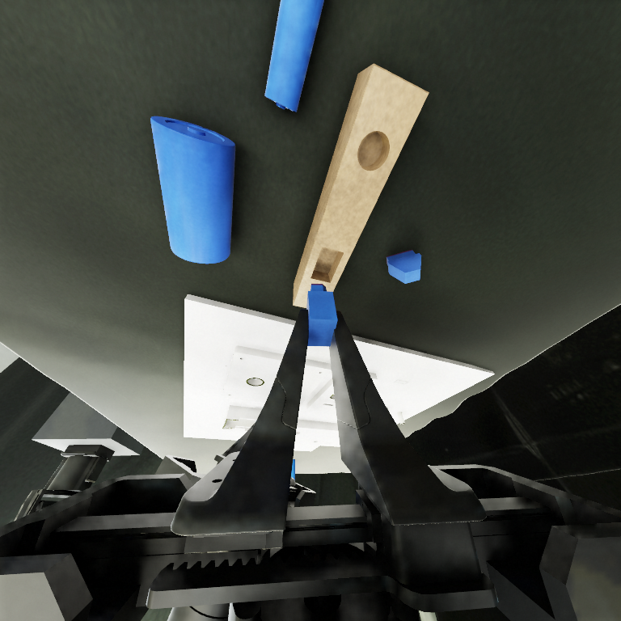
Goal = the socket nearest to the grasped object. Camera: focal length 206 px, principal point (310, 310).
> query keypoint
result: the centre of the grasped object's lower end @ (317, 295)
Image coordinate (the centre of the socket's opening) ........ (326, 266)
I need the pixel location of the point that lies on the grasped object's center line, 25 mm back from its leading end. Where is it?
(320, 330)
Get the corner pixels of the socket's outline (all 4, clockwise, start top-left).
(322, 246), (344, 252), (330, 282), (310, 278)
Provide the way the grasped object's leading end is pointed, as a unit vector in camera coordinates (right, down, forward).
[-0.04, -0.73, 0.68]
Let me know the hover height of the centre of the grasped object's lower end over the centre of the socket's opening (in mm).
22 mm
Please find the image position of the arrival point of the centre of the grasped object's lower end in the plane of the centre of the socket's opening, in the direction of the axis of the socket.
(314, 273)
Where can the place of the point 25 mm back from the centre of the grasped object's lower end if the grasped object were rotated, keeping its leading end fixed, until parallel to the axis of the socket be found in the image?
(320, 329)
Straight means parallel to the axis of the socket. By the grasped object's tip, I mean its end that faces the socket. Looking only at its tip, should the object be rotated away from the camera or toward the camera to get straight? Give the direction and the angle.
Away from the camera, 3°
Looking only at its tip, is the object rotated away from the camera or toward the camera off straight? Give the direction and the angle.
Toward the camera, 3°
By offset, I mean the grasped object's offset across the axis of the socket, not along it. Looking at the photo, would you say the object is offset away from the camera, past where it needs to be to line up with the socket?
Yes
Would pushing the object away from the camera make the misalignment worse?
Yes
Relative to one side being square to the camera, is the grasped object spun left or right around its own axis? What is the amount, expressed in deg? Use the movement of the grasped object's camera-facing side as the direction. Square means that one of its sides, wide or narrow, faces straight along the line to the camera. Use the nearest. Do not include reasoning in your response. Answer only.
right, 9°
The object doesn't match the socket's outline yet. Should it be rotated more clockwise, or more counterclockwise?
It should be rotated more clockwise.
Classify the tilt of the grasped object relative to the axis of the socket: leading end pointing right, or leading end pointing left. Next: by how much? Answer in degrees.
right, 1°
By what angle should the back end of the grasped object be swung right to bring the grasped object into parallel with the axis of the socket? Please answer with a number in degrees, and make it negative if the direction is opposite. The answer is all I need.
1
